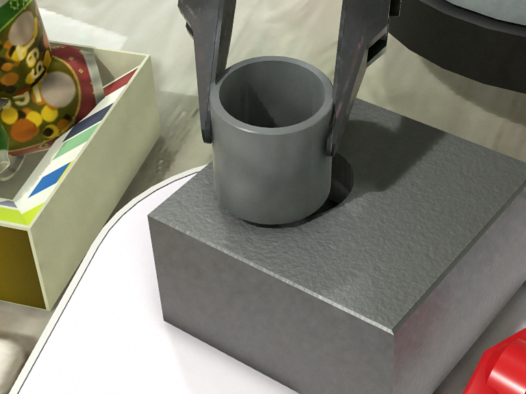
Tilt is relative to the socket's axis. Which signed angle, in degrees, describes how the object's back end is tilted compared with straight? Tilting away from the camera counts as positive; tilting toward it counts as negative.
-3.5°
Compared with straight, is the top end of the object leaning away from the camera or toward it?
Toward
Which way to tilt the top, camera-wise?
Away from the camera.
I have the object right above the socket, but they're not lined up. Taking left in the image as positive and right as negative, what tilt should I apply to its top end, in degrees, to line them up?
2.8°
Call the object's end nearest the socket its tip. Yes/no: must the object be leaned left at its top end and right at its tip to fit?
yes
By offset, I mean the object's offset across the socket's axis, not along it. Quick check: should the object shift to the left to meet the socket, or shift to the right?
It should shift to the right.
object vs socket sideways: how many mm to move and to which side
7 mm, right
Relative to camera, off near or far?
Near
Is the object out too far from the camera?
No
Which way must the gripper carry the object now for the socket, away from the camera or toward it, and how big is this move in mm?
Away from the camera, 5 mm.
